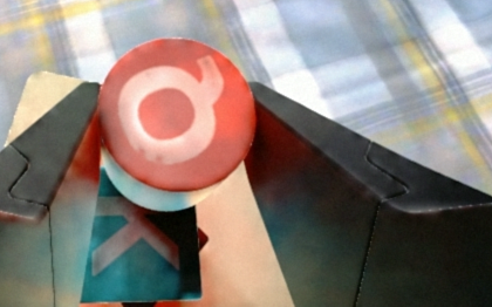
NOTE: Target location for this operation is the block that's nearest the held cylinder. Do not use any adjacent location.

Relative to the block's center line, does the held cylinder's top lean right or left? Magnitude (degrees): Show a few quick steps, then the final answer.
Lower end at [164, 144]
20 mm back along its center line: [172, 120]
If it were straight, that would be at [170, 121]
The difference has a component of 2.0 px right
At about 4.88 px/mm, that's 2.0 / 4.88 = 0.4 mm
Its top leans asin(0.4 / 20) = 1° that way, so its lower end points left
Answer: 1 degree right
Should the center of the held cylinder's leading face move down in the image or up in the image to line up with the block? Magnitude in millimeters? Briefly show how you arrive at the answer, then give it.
Lower end at [164, 144], block at [135, 229]
Gap along the axis ≈ 2.8 mm
Pushed straight on, it lands at [163, 147]
Its miss has a component of 82.3 px up in the image
Scale that way ≈ 4.39 px/mm
Offset = 82.3 / 4.39 = 18.7 mm
Answer: 18.7 mm down
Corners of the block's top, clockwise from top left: [72, 165], [193, 162], [204, 300], [68, 304]
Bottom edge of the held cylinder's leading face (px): [166, 211]
